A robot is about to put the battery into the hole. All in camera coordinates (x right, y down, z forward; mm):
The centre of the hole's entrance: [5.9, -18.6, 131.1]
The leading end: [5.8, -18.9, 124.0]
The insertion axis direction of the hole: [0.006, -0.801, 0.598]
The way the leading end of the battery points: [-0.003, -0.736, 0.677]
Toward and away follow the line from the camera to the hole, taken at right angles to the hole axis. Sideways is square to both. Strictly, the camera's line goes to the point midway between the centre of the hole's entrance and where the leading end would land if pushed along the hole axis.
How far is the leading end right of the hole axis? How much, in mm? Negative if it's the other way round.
0
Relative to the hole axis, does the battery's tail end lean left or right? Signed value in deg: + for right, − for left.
1
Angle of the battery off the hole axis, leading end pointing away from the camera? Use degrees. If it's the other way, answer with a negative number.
6
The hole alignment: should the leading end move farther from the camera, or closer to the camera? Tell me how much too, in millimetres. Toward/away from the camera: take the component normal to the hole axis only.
6 mm farther
